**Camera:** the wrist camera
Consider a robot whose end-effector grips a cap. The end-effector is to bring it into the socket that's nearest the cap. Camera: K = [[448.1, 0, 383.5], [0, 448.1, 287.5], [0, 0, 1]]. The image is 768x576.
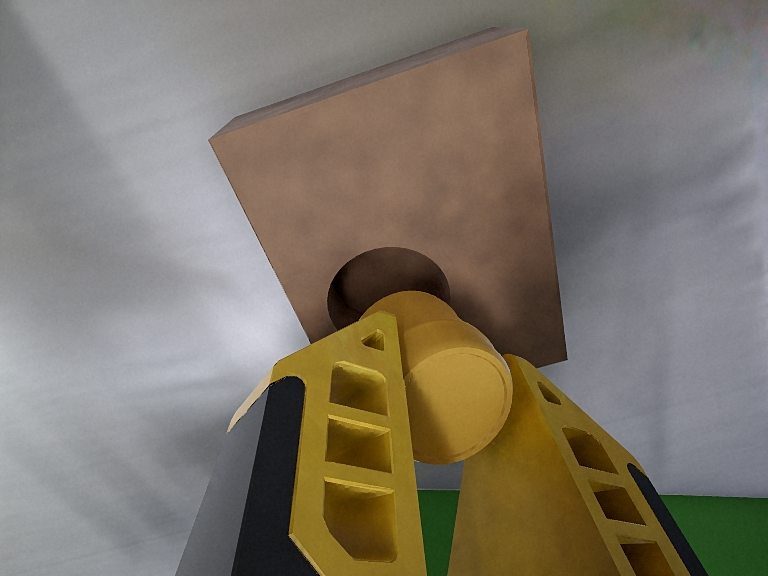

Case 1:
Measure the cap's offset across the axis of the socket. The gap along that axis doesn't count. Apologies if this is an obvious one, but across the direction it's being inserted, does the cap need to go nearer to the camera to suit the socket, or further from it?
nearer
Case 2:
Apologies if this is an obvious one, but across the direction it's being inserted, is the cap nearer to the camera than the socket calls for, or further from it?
further
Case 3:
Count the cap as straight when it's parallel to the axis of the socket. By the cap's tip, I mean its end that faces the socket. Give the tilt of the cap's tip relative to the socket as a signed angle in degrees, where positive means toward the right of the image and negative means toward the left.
-13°
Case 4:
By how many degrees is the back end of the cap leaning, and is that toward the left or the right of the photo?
13°, toward the right.
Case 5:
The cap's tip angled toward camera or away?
away
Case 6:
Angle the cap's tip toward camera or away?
toward
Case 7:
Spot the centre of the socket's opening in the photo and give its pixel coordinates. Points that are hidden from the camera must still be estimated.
(389, 302)
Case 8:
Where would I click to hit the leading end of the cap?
(405, 345)
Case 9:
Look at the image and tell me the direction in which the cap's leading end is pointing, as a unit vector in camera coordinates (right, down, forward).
[-0.26, -0.30, 0.92]
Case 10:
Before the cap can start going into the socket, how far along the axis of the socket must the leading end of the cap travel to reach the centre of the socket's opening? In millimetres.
10.0 mm
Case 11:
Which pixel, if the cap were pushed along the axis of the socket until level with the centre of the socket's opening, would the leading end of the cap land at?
(402, 325)
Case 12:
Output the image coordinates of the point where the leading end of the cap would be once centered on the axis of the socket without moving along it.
(392, 321)
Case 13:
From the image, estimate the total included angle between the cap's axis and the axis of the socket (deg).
17
